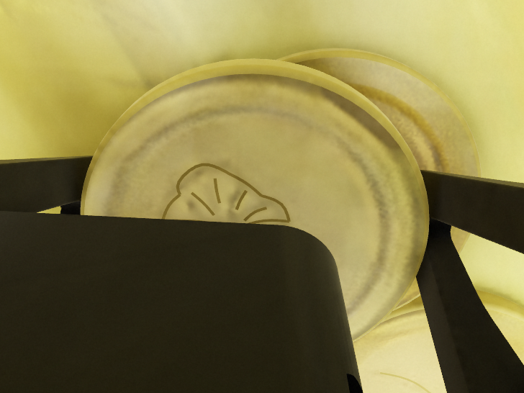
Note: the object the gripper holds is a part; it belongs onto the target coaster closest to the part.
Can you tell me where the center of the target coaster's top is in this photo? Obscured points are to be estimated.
(327, 206)
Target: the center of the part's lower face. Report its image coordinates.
(251, 223)
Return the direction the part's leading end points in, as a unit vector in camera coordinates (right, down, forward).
[0.07, -0.47, 0.88]
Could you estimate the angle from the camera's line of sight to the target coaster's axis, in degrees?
24 degrees
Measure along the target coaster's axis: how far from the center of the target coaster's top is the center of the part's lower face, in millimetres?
13 mm
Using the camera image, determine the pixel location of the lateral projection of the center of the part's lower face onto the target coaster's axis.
(332, 227)
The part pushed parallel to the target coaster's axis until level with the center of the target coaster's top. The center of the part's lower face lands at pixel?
(252, 202)
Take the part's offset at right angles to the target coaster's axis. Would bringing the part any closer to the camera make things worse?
Yes
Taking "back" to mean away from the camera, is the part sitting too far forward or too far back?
too far forward
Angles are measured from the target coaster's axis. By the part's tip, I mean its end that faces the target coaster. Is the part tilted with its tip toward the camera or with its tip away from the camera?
It's tilted 5° with its tip toward the camera.
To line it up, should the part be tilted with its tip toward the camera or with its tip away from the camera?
Tilt it 5° with its tip away from the camera.
